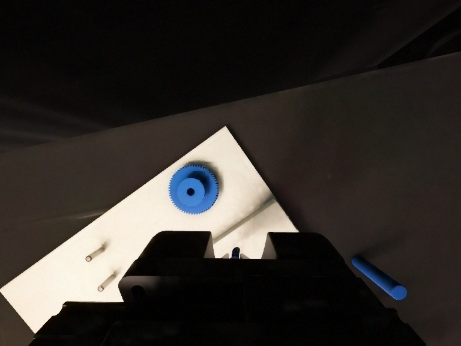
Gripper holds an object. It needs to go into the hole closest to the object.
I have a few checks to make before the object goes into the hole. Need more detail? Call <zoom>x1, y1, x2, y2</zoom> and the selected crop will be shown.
<zoom>180, 200, 280, 300</zoom>
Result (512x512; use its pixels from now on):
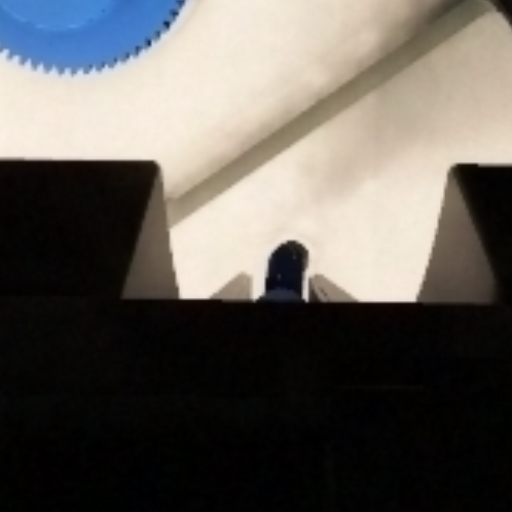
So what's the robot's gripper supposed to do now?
Swing the object's rear end 4° right and 4° away from the camera, pivoting on its leading end. Move the object 1.2 mm right and 7.8 mm away from the camera. Then push it straight in.
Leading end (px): [286, 262]
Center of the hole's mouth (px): [291, 259]
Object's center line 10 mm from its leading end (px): [284, 289]
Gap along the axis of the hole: 13.7 mm
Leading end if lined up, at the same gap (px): [293, 296]
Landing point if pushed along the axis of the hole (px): [284, 227]
